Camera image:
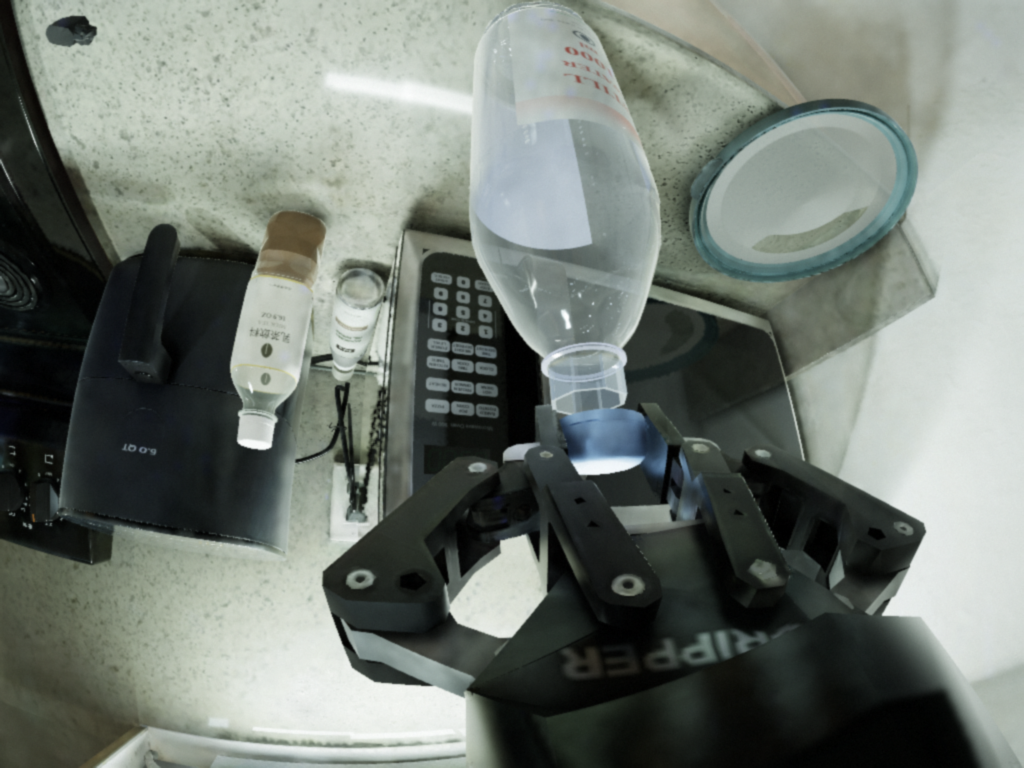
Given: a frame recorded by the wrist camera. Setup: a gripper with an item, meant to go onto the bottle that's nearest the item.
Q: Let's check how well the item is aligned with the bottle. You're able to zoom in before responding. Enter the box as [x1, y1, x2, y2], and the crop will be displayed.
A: [520, 350, 680, 510]
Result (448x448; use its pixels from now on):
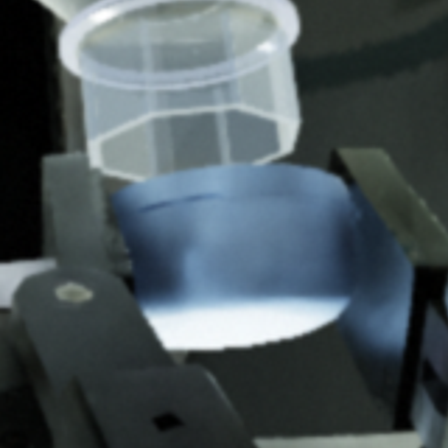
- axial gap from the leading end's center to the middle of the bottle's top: 4.4 mm
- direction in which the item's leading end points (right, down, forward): [-0.02, -0.92, 0.39]
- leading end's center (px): (220, 203)
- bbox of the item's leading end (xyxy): [93, 160, 347, 240]
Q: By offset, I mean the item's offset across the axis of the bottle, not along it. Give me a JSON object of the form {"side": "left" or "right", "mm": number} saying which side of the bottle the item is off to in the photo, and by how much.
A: {"side": "right", "mm": 2.6}
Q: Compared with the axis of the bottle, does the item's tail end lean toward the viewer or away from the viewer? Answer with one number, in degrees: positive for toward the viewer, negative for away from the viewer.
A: 0
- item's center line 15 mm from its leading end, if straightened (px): (232, 319)
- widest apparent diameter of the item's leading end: 254 px
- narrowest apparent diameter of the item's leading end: 76 px
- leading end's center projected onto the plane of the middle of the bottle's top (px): (217, 171)
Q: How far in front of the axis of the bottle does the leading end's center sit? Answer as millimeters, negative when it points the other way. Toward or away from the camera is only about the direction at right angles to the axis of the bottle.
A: -9.9
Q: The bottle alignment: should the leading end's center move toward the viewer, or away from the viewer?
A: toward
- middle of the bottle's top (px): (193, 147)
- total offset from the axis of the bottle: 10.2 mm
